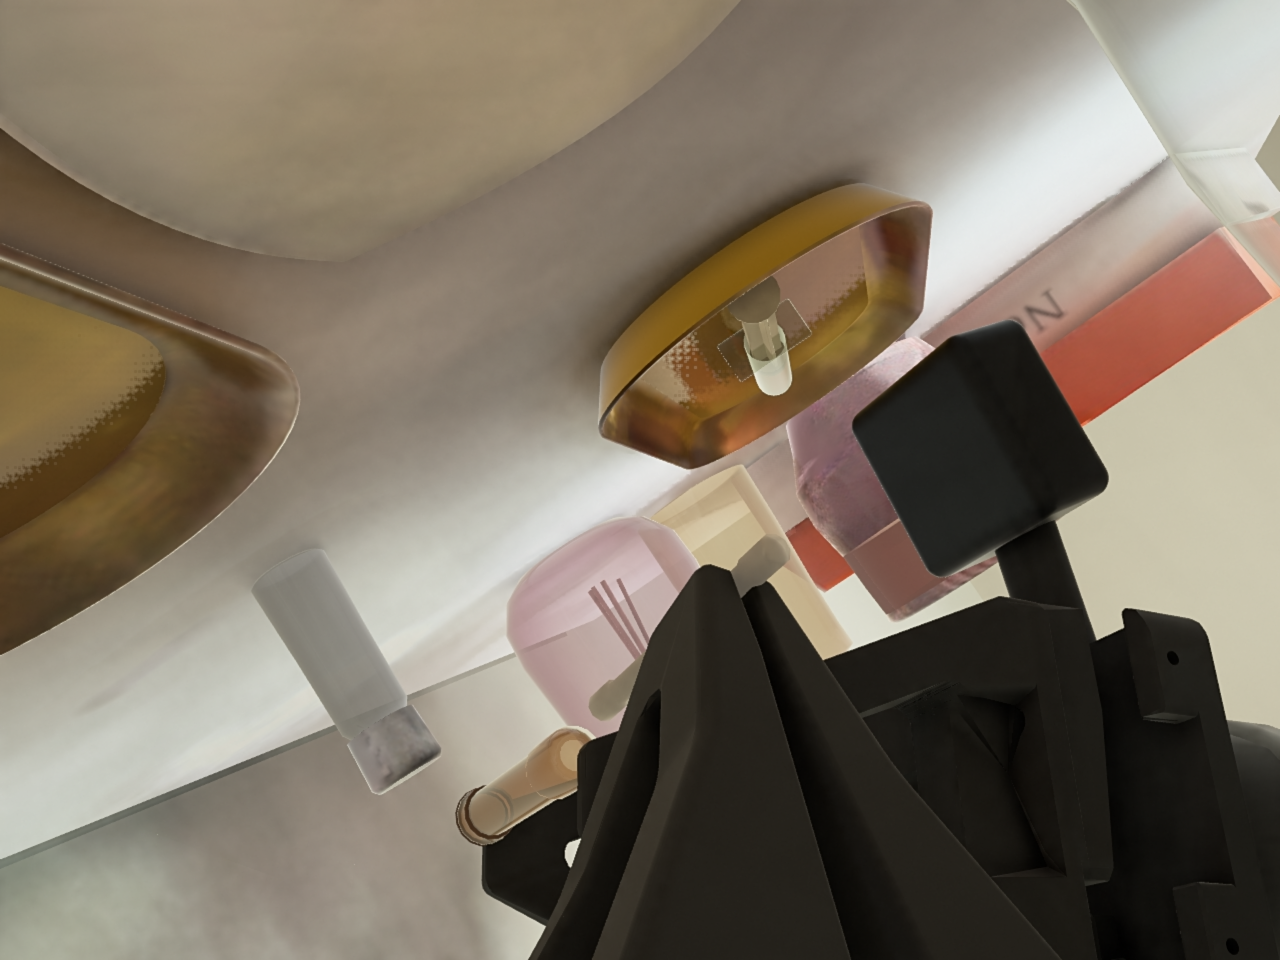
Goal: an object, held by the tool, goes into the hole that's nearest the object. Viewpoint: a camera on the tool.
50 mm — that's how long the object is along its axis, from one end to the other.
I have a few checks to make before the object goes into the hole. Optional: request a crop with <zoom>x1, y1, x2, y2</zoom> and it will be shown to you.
<zoom>460, 660, 680, 880</zoom>
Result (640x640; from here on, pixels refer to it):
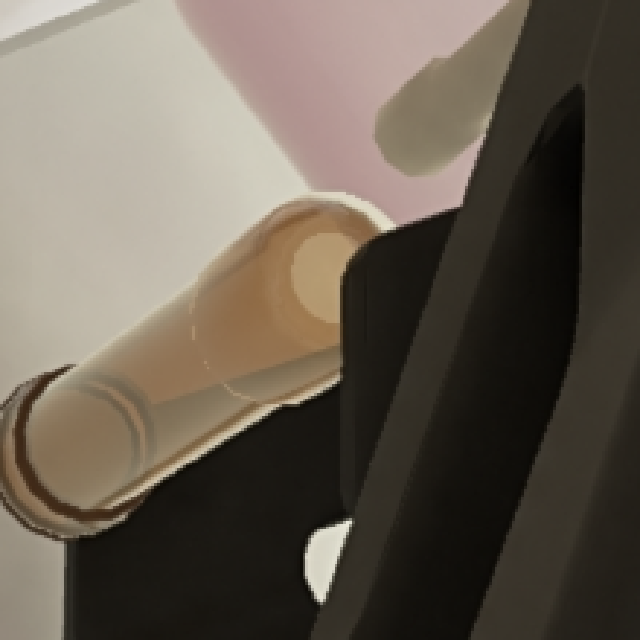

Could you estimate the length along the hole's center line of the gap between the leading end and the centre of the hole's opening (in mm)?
24.6

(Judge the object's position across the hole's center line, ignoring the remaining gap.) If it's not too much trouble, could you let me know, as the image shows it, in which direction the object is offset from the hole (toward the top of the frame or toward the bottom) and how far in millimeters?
Toward the bottom of the frame, 1.3 mm

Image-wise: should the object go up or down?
Up

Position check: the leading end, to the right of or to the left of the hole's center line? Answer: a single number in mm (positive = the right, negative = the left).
-4.9

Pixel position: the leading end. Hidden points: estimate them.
[414, 135]

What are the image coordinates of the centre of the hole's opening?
[333, 278]

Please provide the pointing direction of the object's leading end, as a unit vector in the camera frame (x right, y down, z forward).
[-0.38, 0.46, 0.80]

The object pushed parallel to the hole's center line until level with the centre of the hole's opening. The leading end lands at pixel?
[242, 291]

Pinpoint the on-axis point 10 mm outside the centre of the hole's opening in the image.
[402, 218]
